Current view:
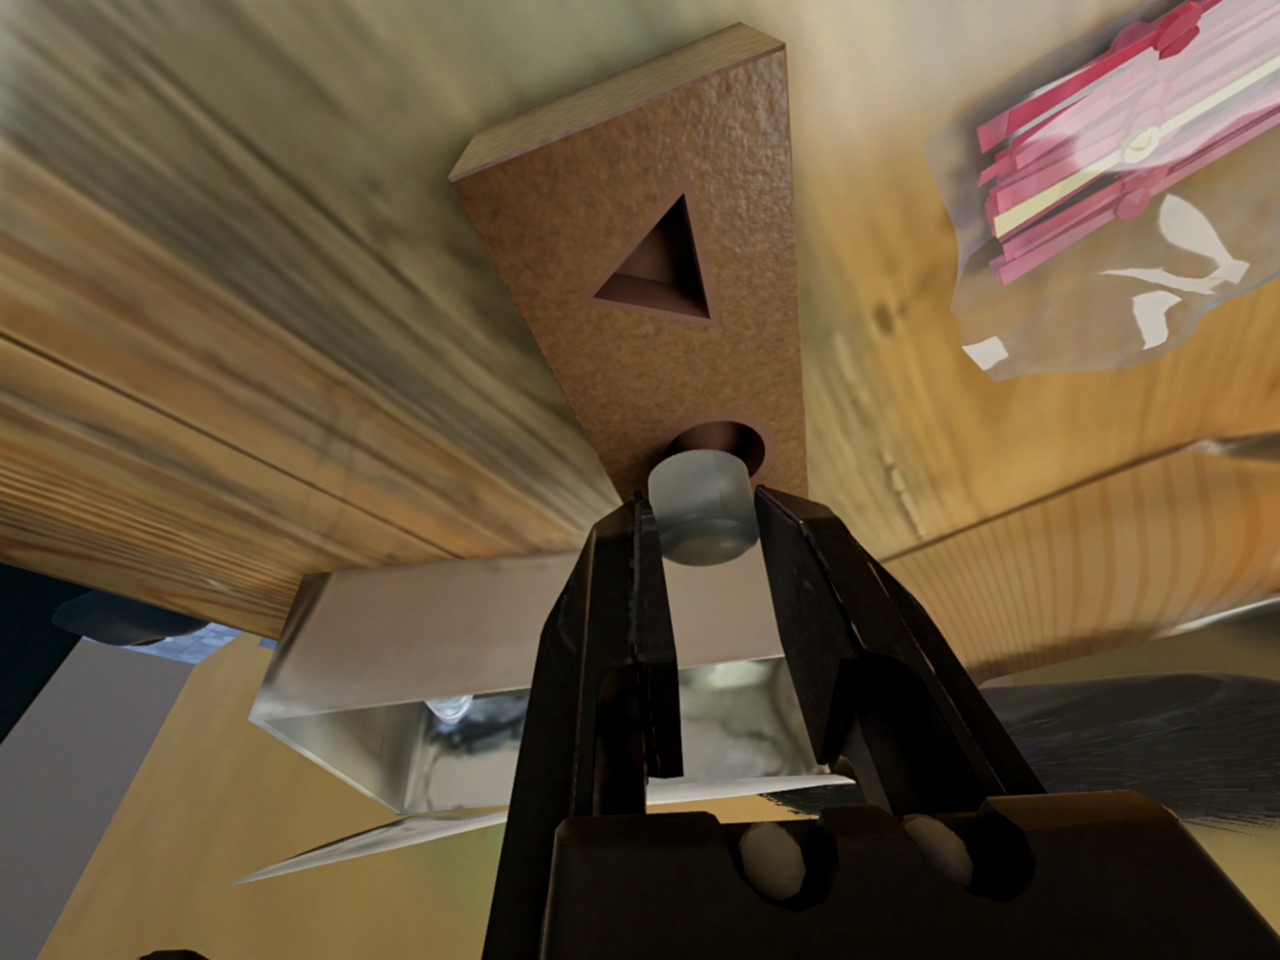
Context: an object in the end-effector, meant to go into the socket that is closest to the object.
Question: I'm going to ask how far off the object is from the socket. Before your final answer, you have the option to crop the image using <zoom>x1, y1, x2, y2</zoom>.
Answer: <zoom>610, 370, 850, 610</zoom>
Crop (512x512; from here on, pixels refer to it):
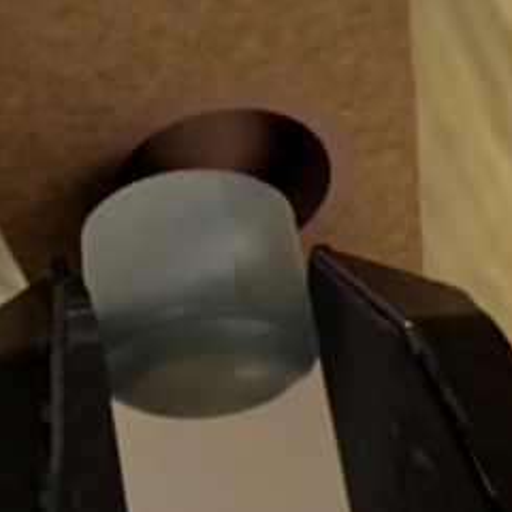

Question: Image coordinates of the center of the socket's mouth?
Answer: (219, 192)

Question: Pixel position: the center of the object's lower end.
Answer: (186, 229)

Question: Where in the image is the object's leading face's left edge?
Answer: (84, 246)

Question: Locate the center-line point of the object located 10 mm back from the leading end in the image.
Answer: (197, 314)

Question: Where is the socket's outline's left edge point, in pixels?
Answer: (111, 216)

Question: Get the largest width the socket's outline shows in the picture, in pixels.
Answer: 225

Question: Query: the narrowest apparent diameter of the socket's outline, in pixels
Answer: 151

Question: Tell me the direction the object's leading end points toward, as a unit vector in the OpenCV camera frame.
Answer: [-0.04, -0.84, 0.55]

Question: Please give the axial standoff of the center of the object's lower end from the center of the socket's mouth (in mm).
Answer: 4.0

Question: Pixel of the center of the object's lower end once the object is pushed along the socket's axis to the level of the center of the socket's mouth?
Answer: (181, 202)

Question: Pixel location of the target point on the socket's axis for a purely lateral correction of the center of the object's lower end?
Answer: (226, 220)

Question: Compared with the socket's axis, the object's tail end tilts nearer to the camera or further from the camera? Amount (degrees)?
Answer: 7.9 deg further

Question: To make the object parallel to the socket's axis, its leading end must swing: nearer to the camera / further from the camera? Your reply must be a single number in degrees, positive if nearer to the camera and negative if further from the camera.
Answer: -7.9

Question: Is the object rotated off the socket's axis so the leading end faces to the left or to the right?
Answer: right

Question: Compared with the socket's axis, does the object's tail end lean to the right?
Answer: no

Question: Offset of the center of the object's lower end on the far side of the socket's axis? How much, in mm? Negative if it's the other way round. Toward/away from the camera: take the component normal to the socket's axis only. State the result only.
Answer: +0.1
